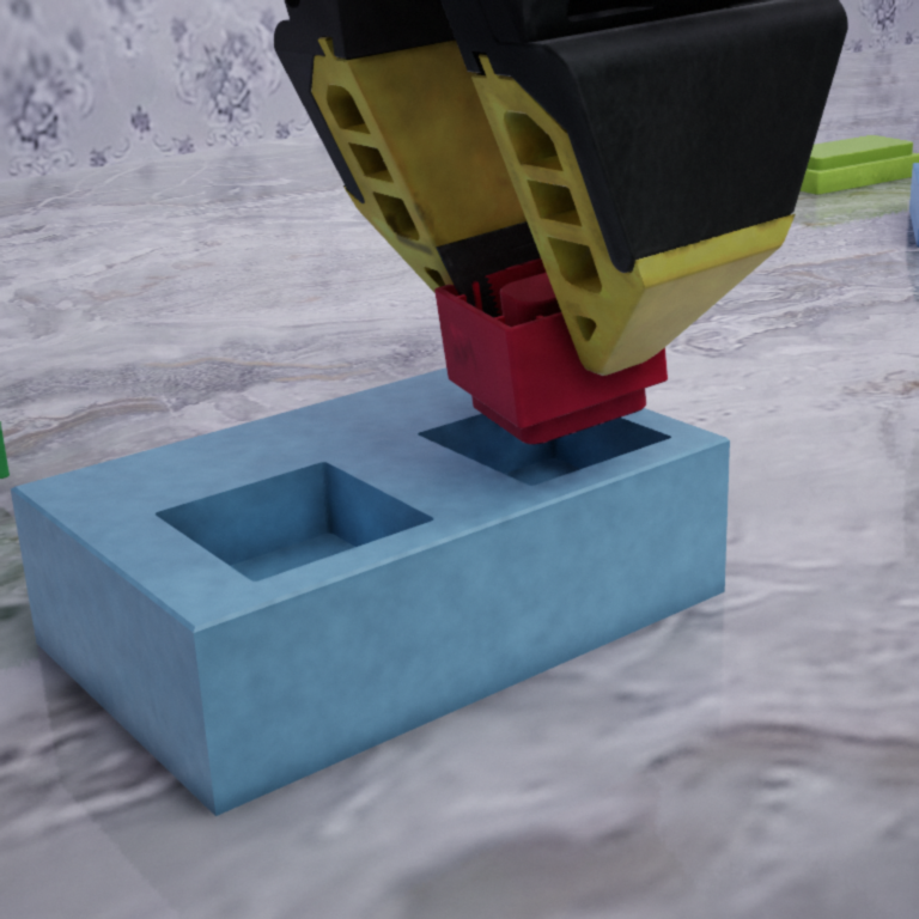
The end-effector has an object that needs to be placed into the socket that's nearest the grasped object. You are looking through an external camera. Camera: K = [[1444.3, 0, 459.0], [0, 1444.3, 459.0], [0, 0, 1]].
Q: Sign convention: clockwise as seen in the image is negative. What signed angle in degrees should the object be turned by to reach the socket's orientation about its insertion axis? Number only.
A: 12
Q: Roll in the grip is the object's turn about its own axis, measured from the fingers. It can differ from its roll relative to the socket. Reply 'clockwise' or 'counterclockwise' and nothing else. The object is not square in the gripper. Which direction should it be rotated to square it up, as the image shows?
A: counterclockwise
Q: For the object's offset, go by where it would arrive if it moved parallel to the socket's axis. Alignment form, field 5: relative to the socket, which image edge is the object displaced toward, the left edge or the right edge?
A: Right edge
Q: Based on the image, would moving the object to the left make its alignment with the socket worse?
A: No
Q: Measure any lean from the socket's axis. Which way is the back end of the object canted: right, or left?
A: It's canted left.
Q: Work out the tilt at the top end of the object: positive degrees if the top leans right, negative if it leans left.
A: -6°
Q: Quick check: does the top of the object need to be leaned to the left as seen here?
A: No.
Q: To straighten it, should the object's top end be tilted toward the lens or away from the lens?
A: Away from the lens, 4 degrees.
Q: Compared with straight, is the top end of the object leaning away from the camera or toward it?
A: Toward
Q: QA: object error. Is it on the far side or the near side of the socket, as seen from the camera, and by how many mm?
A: Far side, 2.2 mm
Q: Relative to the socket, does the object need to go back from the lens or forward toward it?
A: Forward toward the lens, 2.2 mm.
